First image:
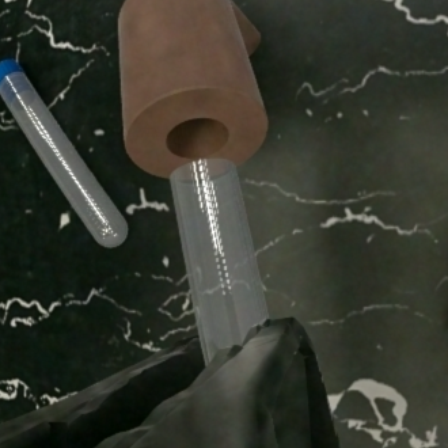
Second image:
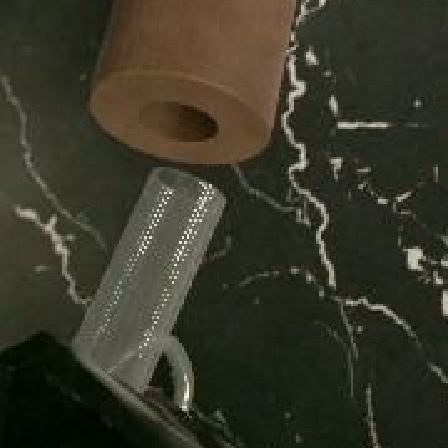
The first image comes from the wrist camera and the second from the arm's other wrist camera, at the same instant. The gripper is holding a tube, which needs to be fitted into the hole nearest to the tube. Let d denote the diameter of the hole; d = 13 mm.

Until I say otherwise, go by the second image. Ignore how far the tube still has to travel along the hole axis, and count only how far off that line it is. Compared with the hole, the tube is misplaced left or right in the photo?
Right
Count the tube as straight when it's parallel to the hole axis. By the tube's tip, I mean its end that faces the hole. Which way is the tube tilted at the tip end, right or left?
Right
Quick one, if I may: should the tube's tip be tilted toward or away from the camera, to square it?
Away
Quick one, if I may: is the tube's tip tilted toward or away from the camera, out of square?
Toward
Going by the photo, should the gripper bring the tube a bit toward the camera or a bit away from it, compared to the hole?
A bit away from the camera, 2.3 mm.
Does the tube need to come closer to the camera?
No.
